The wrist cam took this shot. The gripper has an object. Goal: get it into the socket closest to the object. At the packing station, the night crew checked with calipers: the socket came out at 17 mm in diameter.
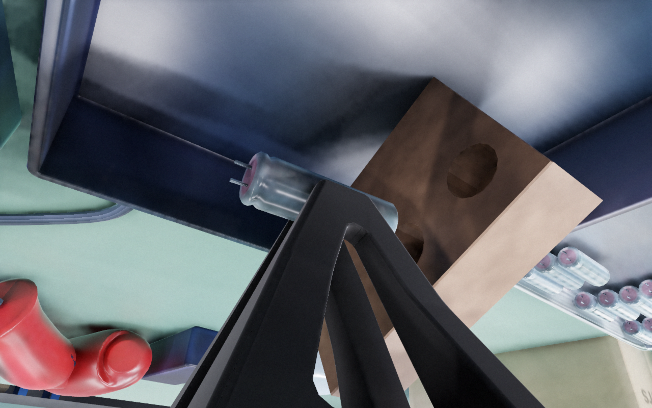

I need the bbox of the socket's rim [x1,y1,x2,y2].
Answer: [383, 223, 424, 275]
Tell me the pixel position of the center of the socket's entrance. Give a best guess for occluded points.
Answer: (402, 248)
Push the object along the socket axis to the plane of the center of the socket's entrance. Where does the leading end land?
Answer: (424, 245)
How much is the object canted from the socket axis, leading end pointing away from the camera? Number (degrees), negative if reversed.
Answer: -6.1
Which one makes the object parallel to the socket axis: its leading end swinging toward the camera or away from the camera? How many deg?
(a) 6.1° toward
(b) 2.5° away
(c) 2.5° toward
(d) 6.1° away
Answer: d
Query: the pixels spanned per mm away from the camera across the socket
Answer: 2.1
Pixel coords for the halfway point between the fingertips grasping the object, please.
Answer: (328, 208)
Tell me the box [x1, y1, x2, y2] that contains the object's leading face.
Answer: [370, 203, 400, 249]
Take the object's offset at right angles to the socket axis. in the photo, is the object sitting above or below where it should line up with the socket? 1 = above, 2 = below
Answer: 1
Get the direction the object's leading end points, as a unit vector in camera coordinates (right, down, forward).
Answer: [0.86, 0.32, 0.40]
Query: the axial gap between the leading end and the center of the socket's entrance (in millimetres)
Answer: 16.6 mm
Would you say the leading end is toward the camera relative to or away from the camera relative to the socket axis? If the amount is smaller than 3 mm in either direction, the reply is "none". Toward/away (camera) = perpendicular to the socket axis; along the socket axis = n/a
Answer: Toward
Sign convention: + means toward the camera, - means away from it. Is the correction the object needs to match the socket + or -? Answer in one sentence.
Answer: The correction is -.
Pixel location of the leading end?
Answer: (384, 226)
